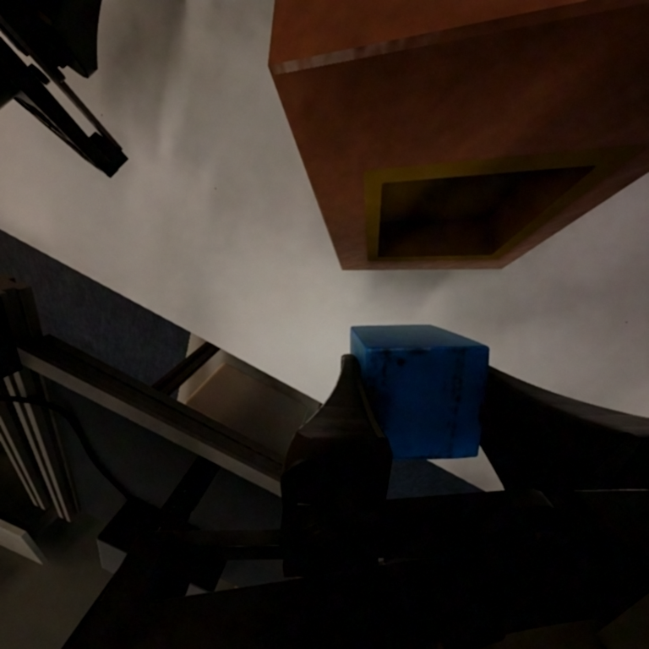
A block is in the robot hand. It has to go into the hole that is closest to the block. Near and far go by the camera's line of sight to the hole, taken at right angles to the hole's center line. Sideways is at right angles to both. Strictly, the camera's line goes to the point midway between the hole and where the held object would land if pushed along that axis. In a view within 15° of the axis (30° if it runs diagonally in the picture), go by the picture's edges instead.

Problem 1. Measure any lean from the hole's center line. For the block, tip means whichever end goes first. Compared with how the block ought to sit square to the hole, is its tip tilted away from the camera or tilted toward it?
Toward it

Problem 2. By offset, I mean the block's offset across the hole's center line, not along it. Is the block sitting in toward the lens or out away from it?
out

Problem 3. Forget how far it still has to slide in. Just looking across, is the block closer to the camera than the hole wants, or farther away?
farther away

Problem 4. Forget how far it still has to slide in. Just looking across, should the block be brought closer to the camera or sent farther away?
closer

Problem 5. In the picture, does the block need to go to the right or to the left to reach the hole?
It needs to go to the right.

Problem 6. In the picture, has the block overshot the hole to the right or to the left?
It has overshot to the left.

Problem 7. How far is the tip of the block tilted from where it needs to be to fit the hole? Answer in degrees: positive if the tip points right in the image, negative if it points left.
+2°
